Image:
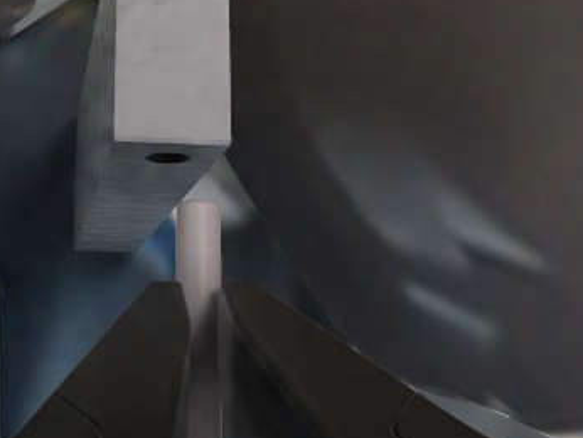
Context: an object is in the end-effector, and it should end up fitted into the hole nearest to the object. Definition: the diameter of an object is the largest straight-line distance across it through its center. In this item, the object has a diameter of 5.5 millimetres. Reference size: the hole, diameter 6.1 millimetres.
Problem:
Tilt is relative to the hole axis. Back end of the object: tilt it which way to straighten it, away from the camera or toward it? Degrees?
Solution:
Toward the camera, 4°
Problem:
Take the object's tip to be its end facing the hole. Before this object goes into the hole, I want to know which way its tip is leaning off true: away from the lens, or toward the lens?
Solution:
Toward the lens
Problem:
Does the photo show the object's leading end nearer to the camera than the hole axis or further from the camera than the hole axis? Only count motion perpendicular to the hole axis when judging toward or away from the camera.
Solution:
nearer
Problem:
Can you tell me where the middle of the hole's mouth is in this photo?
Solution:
(168, 158)
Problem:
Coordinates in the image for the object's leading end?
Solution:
(198, 201)
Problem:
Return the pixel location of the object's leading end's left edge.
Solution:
(176, 201)
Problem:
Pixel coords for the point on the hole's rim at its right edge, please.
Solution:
(192, 158)
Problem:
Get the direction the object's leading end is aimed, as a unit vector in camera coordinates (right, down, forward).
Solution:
[0.01, -0.98, 0.19]
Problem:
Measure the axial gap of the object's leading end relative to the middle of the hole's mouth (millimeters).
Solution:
6.2
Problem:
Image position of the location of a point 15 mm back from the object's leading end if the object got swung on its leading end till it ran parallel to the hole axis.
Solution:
(199, 322)
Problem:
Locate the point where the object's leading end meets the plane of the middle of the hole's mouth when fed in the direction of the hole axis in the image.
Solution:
(198, 154)
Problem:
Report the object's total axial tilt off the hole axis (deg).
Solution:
4
